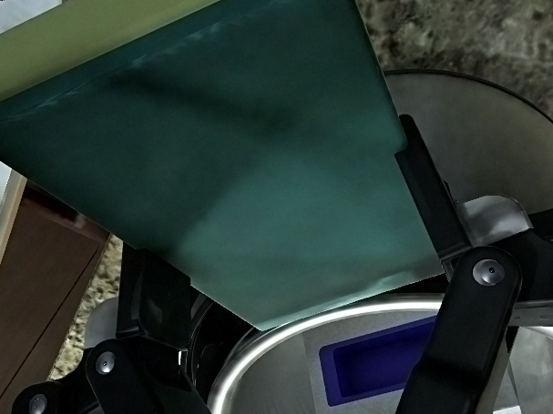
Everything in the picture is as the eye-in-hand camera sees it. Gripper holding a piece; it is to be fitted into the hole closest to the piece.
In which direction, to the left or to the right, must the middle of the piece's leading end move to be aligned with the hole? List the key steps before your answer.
Leading end at (346, 269), hole at (398, 356)
Gap along the axis ≈ 132.3 mm
Pushed straight in, it lands at (417, 353)
Its miss has a component of 18.4 px to the right
Scale that way ≈ 1.82 px/mm
Offset = 18.4 / 1.82 = 10.1 mm
So: Left

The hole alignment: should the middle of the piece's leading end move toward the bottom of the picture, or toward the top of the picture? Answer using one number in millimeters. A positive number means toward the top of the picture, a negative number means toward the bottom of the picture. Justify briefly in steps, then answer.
Leading end at (346, 269), hole at (398, 356)
Gap along the axis ≈ 132.3 mm
Pushed straight in, it lands at (417, 353)
Its miss has a component of 1.6 px toward the top of the picture
Scale that way ≈ 1.82 px/mm
Offset = 1.6 / 1.82 = 0.9 mm
So: -0.9

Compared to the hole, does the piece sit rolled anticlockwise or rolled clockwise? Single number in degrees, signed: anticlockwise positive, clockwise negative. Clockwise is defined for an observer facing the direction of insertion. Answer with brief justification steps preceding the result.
Across its leading end, its midline runs from (255, 299) to (444, 237)
Matched to the hole, that would run from (254, 297) to (445, 239)
So it's rolled about 2° anticlockwise
So: 2

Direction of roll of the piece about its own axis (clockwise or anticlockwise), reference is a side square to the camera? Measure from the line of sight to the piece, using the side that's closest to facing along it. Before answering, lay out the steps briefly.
Across its leading end, its midline runs from (255, 299) to (444, 237)
Square to the camera, that would run from (267, 332) to (425, 206)
So it's rolled about 22° clockwise
So: Clockwise

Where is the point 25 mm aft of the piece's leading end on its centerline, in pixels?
(324, 242)
